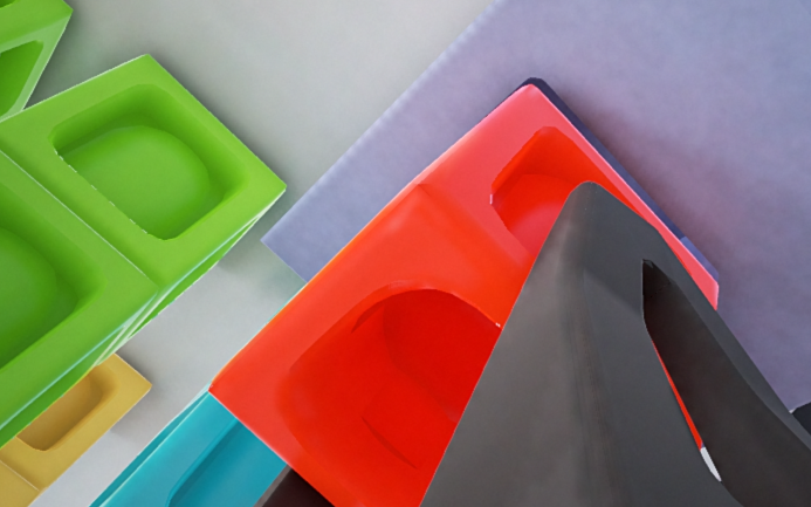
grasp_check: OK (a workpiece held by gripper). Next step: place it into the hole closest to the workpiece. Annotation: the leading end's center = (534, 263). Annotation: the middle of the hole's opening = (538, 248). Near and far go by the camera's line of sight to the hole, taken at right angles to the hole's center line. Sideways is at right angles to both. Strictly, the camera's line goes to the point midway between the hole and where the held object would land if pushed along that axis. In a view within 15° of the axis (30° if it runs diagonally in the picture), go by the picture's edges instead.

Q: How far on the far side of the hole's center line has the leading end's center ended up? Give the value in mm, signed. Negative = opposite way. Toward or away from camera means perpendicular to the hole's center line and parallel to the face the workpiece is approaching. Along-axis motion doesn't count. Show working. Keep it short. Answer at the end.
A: Leading end at (534, 263), hole at (538, 248)
Gap along the axis ≈ 7.1 mm
Pushed straight in, it lands at (547, 241)
Its miss has a component of 10.6 px nearer to the camera
Scale that way ≈ 4.55 px/mm
Offset = 10.6 / 4.55 = 2.3 mm
Answer: -2.3
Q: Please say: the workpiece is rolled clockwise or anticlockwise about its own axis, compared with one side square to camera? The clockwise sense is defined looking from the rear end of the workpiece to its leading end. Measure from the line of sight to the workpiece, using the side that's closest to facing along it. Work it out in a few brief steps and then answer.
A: Across its leading end, its midline runs from (440, 167) to (623, 354)
Square to the camera, that would run from (420, 195) to (647, 331)
So it's rolled about 17° clockwise
Answer: clockwise
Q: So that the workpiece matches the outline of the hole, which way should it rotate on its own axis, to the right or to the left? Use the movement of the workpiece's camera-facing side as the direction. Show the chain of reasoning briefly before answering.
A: Across its leading end, its midline runs from (440, 167) to (623, 354)
Matched to the hole, that would run from (443, 164) to (620, 357)
So it's rolled about 2° to the left
Answer: right
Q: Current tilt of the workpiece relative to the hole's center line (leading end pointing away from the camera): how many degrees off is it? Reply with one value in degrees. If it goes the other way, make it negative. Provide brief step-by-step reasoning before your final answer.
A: If it were straight, the workpiece would be seen about 39° from end-on
It's seen about 31° from end-on
Its rear end leans 39 - 31 = 8° nearer to the camera, so its leading end points further from the camera
Answer: +8
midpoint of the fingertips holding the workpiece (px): (501, 300)
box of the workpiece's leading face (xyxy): [361, 77, 724, 415]
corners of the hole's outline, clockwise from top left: (370, 220), (535, 70), (725, 279), (540, 384)
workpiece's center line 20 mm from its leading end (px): (498, 324)
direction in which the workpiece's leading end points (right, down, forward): [0.22, -0.42, 0.88]
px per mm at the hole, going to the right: 5.7
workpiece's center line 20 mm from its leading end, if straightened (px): (492, 339)
